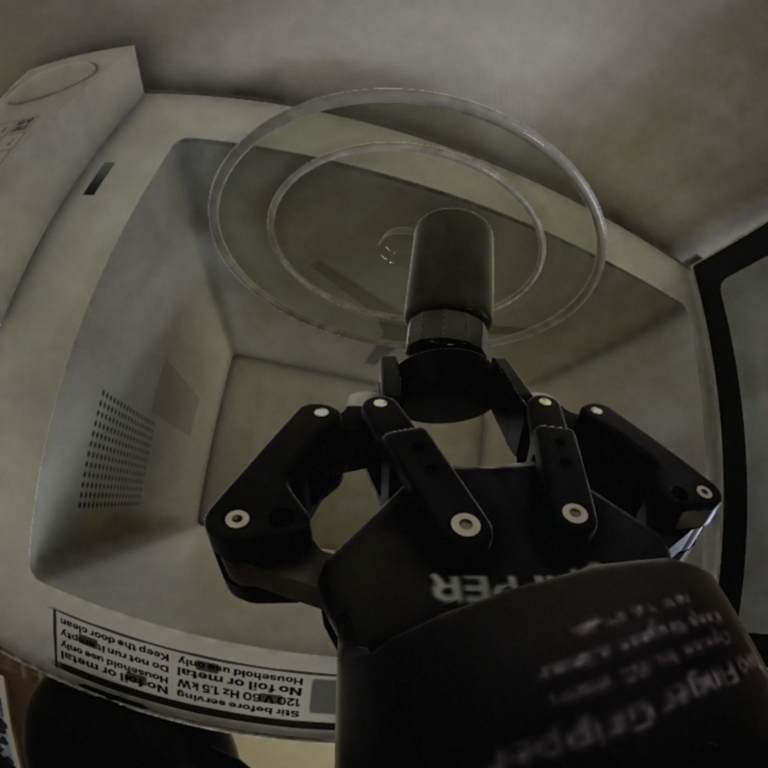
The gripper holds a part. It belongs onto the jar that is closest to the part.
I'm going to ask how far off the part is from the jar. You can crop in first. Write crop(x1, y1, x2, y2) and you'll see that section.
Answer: crop(360, 250, 530, 420)
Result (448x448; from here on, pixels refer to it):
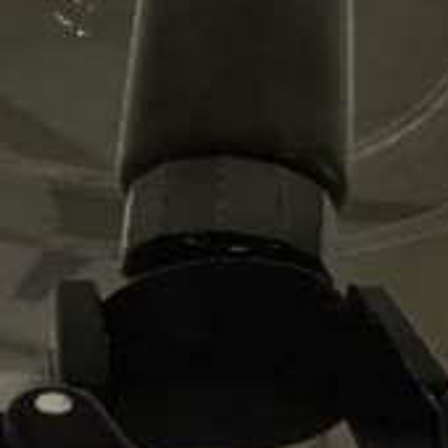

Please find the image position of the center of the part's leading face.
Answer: x=219, y=319

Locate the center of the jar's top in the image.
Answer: x=225, y=277

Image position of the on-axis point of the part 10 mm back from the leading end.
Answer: x=223, y=375

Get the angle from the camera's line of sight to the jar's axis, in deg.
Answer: 67

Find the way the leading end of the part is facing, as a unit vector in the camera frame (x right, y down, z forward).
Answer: [0.00, -0.90, 0.43]

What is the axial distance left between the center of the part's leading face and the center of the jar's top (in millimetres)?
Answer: 9.2

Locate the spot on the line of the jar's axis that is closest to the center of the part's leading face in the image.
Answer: x=221, y=327

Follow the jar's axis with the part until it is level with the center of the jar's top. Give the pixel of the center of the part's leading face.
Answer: x=223, y=268

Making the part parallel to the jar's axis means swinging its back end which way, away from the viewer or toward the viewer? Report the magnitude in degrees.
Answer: 6 degrees away

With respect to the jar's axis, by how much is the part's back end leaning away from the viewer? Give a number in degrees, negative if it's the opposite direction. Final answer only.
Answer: -6

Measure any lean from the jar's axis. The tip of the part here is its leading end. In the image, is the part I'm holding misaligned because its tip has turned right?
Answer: No

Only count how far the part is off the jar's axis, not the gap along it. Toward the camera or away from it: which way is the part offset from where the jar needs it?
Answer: Toward

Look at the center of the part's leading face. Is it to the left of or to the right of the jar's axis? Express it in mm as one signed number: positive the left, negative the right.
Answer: +0.5
